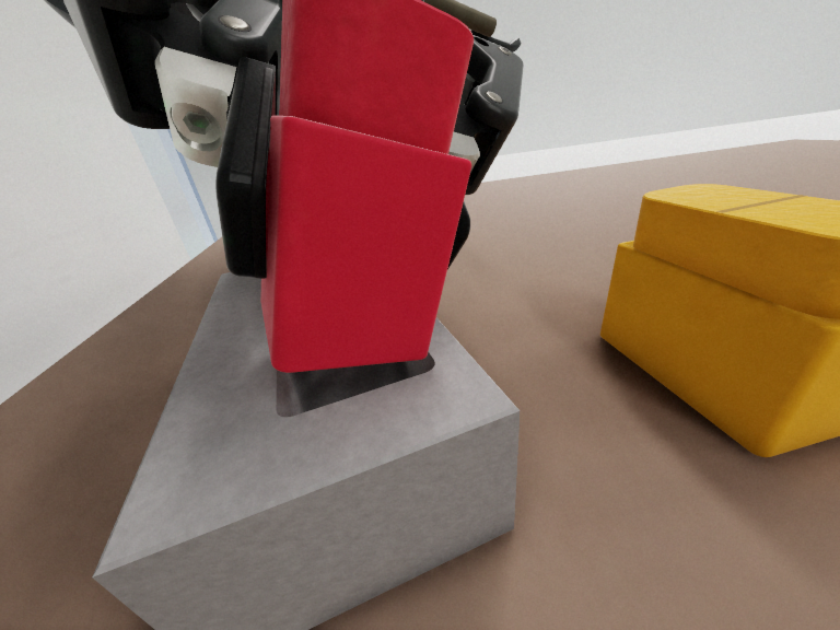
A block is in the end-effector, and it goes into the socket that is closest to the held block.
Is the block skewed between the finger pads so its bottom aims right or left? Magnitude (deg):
0 degrees
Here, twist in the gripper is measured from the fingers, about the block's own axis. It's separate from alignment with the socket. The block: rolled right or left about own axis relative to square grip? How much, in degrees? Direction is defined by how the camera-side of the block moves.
7 degrees right
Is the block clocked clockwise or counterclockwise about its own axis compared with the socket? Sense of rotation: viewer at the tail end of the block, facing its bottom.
Counterclockwise
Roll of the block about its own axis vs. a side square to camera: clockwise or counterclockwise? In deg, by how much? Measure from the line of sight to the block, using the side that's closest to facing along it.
18 degrees counterclockwise
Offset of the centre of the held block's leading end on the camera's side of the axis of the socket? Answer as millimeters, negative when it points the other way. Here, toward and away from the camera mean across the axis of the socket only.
2
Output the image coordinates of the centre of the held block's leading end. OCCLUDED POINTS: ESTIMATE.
[340, 327]
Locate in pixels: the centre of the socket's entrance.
[348, 349]
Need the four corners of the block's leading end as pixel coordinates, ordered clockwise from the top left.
[259, 298], [381, 298], [431, 360], [272, 376]
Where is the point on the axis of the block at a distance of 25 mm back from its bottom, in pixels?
[354, 213]
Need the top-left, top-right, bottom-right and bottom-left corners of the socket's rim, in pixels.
[276, 335], [394, 304], [439, 367], [276, 421]
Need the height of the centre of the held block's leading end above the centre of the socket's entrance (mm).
7
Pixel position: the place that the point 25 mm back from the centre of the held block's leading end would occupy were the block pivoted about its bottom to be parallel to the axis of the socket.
[310, 214]
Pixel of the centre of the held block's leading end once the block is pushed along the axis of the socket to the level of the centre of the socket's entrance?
[347, 353]
